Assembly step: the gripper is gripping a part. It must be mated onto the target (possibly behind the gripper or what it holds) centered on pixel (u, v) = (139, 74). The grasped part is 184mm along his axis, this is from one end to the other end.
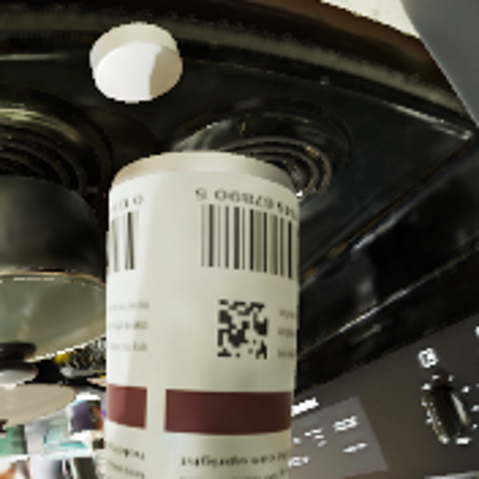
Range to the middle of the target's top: 16.6 cm
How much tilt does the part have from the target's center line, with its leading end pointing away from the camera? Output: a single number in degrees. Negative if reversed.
-15
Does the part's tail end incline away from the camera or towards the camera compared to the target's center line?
Away
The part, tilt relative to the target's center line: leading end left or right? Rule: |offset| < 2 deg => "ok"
Right
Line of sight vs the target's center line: 43 deg
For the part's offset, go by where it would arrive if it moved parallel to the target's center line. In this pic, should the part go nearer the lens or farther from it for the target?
Nearer
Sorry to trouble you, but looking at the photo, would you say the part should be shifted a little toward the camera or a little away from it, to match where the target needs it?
toward
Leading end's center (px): (203, 181)
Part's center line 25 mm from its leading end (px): (203, 264)
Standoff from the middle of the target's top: 35 mm
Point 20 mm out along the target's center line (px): (152, 119)
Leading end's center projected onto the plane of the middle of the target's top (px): (177, 98)
